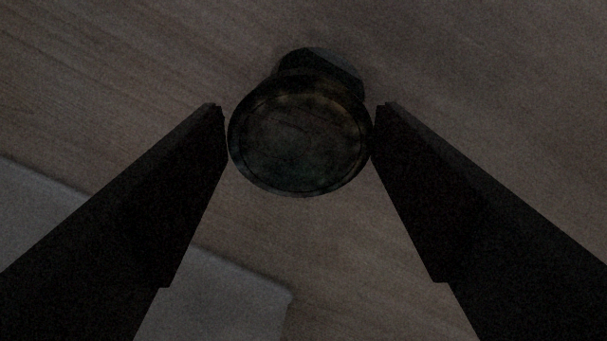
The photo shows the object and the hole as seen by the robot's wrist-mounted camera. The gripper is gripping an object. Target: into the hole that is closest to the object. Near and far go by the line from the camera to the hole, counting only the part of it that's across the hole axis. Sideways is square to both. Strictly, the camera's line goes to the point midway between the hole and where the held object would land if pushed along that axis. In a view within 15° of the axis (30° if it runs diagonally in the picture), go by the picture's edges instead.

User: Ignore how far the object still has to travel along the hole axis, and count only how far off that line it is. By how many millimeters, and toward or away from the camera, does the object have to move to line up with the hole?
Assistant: 2.8 mm away from the camera.

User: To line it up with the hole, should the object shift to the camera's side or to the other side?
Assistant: the other side

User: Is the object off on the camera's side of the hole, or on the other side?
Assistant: the camera's side

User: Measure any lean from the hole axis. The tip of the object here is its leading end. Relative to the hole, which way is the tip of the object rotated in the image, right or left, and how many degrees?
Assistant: Left, 14 degrees

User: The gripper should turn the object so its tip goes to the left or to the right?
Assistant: So the tip goes to the right.
